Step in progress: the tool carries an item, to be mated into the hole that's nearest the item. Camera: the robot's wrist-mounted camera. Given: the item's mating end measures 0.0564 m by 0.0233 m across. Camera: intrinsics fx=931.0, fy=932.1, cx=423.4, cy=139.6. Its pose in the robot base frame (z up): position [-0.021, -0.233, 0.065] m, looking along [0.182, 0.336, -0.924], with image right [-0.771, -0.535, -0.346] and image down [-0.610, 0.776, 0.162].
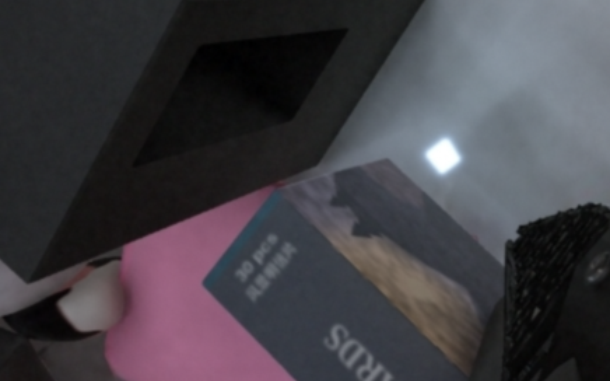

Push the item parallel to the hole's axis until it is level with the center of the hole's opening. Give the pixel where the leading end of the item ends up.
(220, 141)
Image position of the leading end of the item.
(304, 211)
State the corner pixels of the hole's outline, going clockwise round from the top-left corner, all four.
(199, 44), (350, 27), (292, 120), (130, 168)
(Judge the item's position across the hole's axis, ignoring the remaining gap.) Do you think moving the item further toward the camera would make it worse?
No
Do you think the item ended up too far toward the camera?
No
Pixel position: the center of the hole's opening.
(253, 89)
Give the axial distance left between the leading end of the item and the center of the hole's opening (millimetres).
23 mm
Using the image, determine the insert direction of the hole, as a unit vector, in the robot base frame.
[1.00, 0.00, 0.00]
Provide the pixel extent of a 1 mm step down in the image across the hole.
5.0
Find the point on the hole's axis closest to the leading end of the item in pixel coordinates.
(340, 159)
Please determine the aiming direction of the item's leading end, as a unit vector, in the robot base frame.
[1.00, -0.07, -0.02]
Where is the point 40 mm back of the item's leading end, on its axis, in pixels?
(450, 352)
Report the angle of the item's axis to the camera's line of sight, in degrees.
78°
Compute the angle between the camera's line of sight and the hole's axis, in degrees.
70°
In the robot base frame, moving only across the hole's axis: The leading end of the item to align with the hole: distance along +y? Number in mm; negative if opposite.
-13
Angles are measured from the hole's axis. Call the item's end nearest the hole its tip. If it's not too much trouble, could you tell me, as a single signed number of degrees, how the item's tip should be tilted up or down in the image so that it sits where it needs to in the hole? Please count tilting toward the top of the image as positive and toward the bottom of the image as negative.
-4°
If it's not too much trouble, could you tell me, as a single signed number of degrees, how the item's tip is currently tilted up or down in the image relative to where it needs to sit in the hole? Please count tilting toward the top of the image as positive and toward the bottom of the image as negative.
+4°
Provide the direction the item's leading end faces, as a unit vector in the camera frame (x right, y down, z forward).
[-0.73, -0.66, 0.18]
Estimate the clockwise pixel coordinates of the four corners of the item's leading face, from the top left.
(274, 186), (387, 155), (326, 229), (197, 283)
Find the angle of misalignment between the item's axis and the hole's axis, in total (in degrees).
4°
